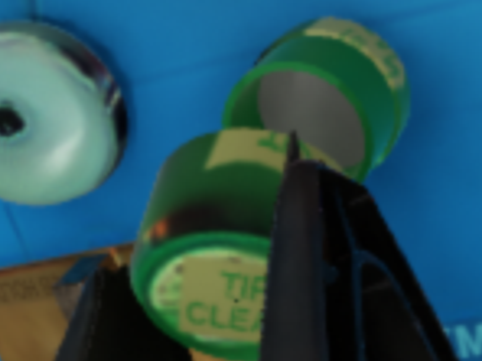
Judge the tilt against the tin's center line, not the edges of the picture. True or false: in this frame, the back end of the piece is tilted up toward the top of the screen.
False
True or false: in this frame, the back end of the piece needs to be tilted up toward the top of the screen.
True
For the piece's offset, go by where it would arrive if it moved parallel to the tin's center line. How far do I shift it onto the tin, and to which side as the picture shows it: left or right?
3.6 mm to the left
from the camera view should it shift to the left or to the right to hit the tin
to the left
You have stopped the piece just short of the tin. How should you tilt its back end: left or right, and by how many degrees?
Left, 11°
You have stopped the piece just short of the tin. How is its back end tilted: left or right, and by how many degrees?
Right, 11°
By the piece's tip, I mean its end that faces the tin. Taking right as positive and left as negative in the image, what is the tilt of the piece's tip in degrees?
-11°
